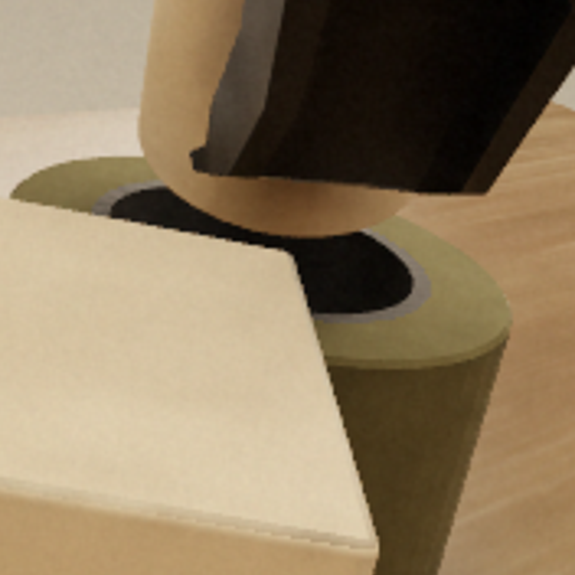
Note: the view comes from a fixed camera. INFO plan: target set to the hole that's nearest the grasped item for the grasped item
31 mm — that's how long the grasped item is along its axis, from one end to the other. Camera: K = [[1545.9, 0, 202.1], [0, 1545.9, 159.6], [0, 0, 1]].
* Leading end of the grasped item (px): [280, 143]
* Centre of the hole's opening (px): [261, 244]
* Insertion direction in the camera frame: [-0.21, 0.93, 0.28]
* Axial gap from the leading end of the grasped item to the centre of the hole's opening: 12.0 mm
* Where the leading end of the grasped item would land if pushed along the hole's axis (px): [253, 256]
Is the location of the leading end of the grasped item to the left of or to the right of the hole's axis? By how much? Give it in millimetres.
Left, 0.5 mm
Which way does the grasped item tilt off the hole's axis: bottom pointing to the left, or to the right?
Right
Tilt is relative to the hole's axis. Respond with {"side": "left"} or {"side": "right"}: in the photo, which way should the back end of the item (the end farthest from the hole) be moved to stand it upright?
{"side": "right"}
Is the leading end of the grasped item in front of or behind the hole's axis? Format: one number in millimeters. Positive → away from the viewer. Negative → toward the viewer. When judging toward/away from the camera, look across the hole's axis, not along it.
-4.1
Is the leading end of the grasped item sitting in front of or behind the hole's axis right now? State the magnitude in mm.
In front, 4.1 mm
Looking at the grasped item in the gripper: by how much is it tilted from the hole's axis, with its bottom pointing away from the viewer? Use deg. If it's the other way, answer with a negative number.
20
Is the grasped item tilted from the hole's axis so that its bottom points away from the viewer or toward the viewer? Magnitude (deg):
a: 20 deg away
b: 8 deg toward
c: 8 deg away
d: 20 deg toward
a
